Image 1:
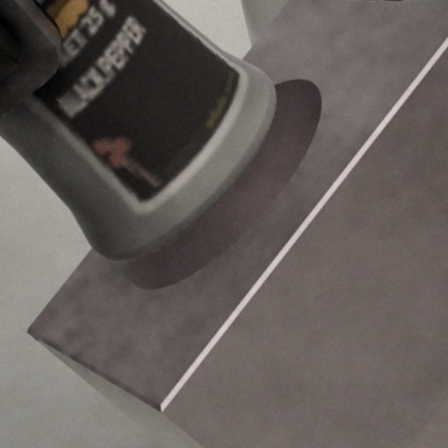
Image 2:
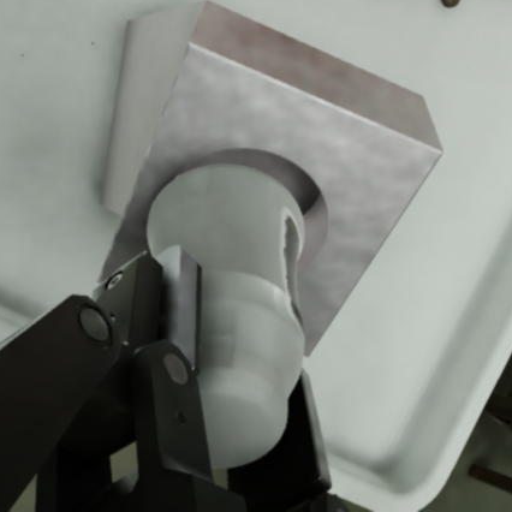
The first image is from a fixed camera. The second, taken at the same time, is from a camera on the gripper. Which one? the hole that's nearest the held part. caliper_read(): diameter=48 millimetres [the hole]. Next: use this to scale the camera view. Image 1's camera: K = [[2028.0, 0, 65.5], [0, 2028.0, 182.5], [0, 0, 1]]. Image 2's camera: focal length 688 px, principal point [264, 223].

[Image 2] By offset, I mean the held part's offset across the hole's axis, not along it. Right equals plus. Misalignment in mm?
-5.1 mm
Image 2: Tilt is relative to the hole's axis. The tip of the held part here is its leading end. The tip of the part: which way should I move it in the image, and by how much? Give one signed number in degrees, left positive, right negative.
-4°
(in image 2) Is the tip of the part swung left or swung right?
It's swung left.
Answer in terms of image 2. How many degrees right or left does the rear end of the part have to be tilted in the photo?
4° left.
